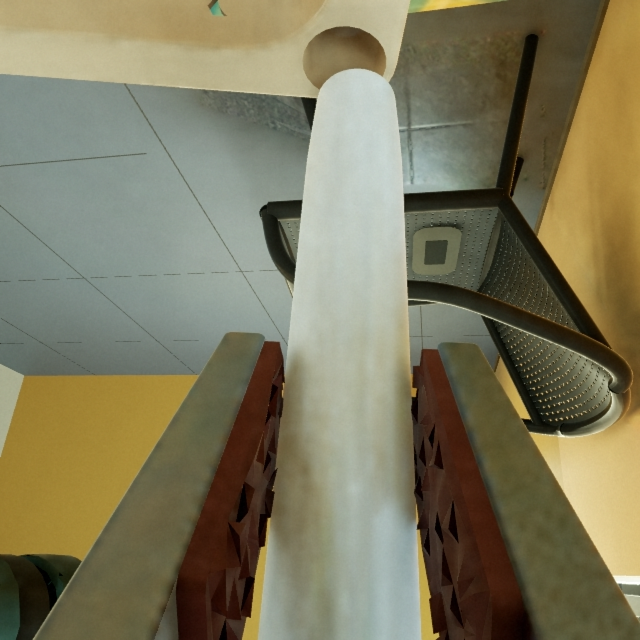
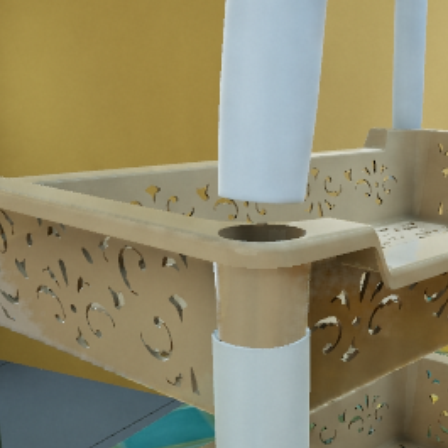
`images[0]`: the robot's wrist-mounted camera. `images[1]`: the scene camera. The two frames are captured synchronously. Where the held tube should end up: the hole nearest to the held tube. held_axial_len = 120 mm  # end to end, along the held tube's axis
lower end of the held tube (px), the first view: (356, 102)
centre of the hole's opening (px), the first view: (344, 63)
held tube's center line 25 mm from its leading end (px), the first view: (353, 197)
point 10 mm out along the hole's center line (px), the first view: (342, 101)
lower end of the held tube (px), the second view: (261, 199)
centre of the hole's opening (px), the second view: (262, 232)
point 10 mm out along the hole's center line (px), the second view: (262, 179)
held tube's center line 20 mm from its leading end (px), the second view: (270, 85)
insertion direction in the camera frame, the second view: [-0.03, 0.98, 0.20]
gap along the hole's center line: 7.0 mm
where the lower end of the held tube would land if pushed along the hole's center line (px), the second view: (261, 237)
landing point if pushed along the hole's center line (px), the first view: (357, 76)
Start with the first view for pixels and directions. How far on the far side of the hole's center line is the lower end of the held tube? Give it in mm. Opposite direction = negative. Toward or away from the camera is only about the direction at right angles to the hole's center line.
3.1
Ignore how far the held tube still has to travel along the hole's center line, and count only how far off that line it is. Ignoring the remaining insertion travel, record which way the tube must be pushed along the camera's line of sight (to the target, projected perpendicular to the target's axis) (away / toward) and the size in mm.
Toward, 3.1 mm
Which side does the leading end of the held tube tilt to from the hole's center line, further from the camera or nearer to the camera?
further
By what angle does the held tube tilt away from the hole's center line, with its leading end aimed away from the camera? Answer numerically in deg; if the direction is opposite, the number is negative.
7
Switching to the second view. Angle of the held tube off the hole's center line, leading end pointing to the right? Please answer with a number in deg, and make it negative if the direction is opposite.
-5
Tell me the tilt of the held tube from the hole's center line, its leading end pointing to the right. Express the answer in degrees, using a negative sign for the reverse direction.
-5
